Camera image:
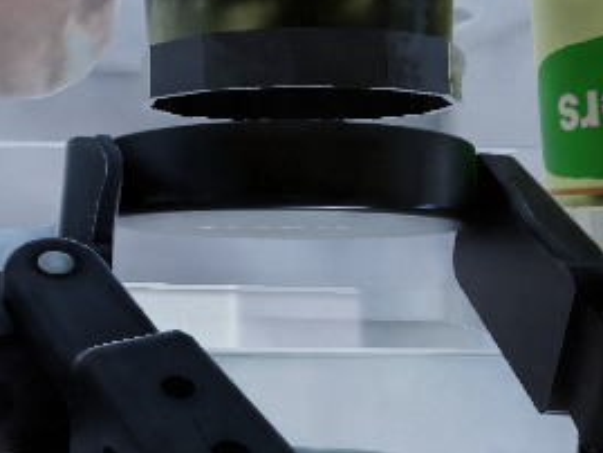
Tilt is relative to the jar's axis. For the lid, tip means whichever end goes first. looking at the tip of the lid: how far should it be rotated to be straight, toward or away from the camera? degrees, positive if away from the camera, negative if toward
-4.4°
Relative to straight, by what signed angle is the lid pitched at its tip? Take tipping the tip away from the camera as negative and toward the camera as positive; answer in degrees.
-4.4°
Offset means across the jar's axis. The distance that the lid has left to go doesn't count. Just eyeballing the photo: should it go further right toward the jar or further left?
It should go further right.
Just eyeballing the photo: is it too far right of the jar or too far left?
It's too far left.
